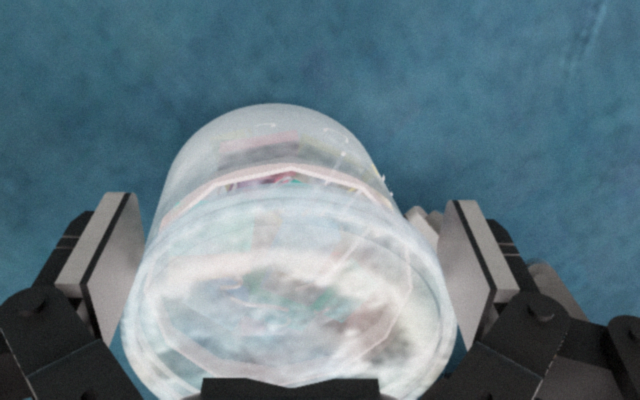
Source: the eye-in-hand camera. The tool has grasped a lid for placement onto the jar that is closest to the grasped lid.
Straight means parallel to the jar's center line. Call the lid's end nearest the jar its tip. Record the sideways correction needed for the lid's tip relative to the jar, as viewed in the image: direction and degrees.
Left, 6°

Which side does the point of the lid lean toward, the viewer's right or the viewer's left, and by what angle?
The viewer's right, 6°

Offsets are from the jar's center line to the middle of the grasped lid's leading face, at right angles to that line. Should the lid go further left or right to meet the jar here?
left

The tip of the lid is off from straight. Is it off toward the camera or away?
toward

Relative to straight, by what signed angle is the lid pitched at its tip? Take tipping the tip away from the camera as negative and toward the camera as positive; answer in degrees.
+6°

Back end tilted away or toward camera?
away
